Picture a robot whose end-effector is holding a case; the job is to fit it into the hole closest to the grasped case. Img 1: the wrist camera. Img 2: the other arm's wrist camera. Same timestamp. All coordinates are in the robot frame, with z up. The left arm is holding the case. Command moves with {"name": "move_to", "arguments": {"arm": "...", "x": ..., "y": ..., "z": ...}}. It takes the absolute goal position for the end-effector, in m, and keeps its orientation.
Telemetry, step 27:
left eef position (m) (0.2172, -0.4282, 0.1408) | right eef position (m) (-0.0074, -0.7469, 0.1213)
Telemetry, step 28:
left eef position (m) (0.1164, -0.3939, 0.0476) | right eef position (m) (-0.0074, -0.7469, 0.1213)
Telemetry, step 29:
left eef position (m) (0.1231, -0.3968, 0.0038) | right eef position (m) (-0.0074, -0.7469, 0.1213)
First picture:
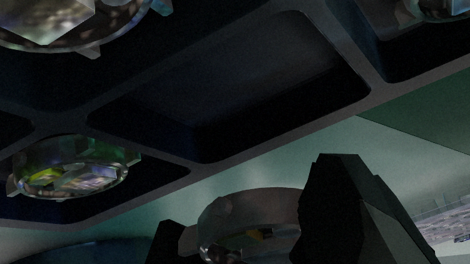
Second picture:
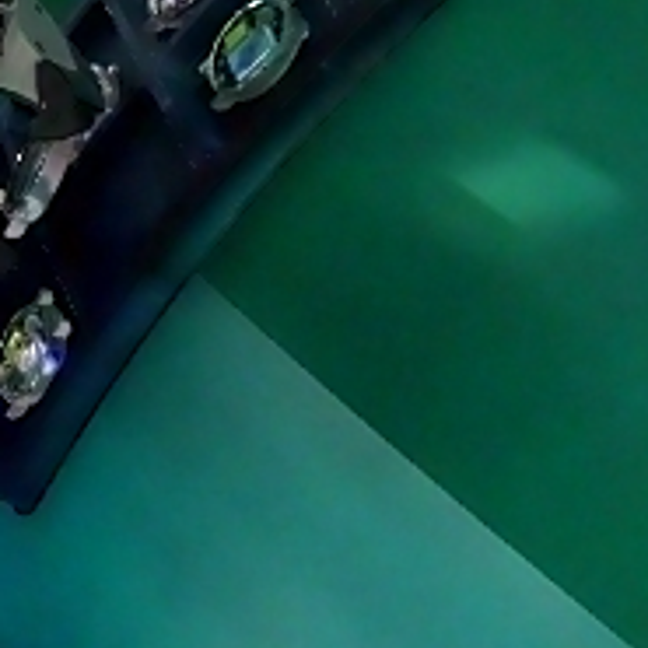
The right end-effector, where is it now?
(-0.0074, -0.7469, 0.1213)
